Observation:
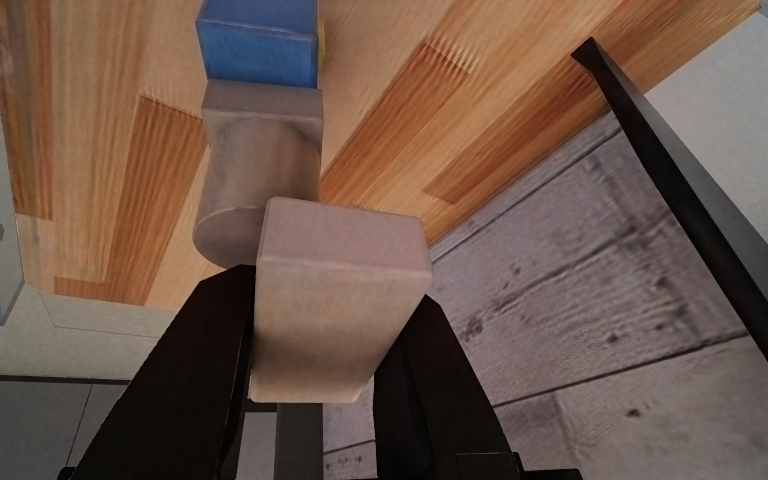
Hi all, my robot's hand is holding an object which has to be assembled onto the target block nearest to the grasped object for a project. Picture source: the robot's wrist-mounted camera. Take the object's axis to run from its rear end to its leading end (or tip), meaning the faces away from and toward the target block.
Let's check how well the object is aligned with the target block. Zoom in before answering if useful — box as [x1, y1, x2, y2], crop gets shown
[130, 40, 540, 450]
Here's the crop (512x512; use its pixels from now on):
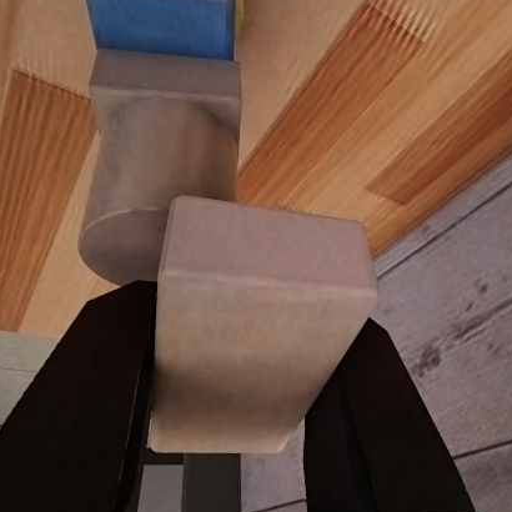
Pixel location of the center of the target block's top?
[161, 258]
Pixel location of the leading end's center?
[242, 317]
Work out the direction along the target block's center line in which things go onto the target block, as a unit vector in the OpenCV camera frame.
[-0.11, -0.82, 0.56]
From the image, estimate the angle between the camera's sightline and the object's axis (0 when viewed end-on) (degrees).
57
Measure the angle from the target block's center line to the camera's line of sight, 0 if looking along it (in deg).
57
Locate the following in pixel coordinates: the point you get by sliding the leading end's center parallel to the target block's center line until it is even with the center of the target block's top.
[241, 270]
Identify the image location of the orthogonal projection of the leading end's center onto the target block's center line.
[157, 308]
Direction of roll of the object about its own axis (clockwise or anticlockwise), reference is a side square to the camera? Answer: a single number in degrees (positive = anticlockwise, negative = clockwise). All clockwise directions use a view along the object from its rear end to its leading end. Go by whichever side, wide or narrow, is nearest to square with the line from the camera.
-8
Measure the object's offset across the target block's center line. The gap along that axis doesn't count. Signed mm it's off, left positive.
-15.5 mm
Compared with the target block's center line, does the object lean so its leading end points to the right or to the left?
right
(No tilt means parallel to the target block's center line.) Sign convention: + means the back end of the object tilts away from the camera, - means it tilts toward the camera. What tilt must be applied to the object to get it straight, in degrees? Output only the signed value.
+7
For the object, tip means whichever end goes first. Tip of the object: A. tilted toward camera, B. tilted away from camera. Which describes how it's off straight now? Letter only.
B
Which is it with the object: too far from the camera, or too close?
Too far from the camera, 4.0 mm.
